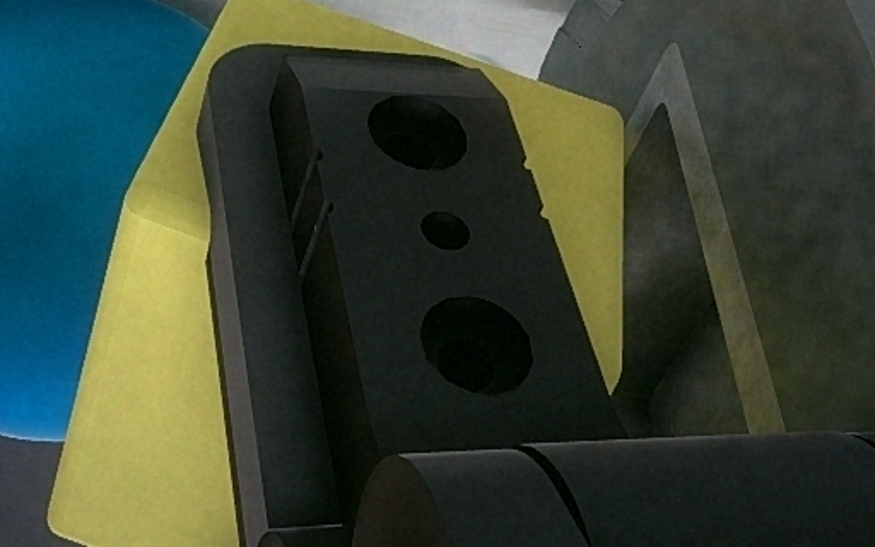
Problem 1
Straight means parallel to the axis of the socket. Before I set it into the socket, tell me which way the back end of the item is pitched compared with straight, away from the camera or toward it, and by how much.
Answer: Away from the camera by 7°
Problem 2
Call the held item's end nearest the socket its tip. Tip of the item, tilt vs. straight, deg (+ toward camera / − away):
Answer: 7°
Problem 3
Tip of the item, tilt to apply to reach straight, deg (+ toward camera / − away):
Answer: -7°
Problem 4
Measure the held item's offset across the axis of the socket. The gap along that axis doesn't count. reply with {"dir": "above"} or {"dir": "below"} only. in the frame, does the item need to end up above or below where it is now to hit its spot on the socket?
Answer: {"dir": "below"}
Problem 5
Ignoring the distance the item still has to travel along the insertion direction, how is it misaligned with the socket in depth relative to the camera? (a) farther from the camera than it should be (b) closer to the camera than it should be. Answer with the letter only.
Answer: a
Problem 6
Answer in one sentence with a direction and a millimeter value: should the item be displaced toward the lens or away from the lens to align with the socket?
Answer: It should be displaced 4 mm toward the lens.
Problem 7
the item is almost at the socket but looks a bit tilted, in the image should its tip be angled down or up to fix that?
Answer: its tip should be angled up.
